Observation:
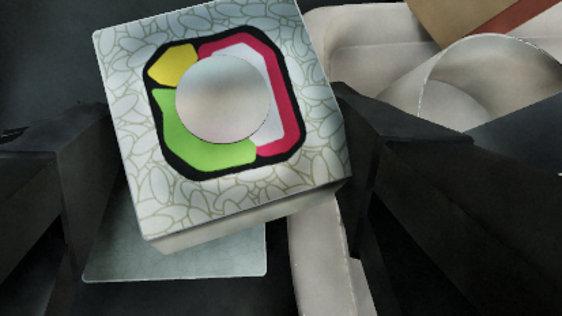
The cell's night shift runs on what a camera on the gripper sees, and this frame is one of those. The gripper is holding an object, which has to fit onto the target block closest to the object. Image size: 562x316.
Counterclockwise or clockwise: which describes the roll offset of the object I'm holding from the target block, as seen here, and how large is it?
Counterclockwise, 15°.
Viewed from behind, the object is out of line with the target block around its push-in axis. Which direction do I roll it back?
Clockwise
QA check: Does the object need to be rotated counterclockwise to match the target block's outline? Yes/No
No
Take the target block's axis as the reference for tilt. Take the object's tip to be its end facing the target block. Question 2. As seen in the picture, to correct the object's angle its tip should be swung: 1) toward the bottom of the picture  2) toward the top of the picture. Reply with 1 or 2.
2
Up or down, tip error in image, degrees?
Down 3°
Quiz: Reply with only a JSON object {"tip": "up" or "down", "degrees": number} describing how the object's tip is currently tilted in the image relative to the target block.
{"tip": "down", "degrees": 3}
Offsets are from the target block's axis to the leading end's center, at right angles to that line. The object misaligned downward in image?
No
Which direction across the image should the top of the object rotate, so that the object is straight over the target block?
Right
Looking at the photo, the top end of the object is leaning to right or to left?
left
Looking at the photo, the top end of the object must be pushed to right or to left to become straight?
right
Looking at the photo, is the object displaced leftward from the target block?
No
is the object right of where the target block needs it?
yes
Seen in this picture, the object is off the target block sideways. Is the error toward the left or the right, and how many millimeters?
Toward the right, 8.1 mm
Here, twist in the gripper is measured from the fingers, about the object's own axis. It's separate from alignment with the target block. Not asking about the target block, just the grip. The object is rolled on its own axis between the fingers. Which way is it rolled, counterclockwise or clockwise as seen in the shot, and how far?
Counterclockwise, 16°
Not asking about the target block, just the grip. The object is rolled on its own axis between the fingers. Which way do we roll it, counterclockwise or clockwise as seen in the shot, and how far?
Clockwise, 16°
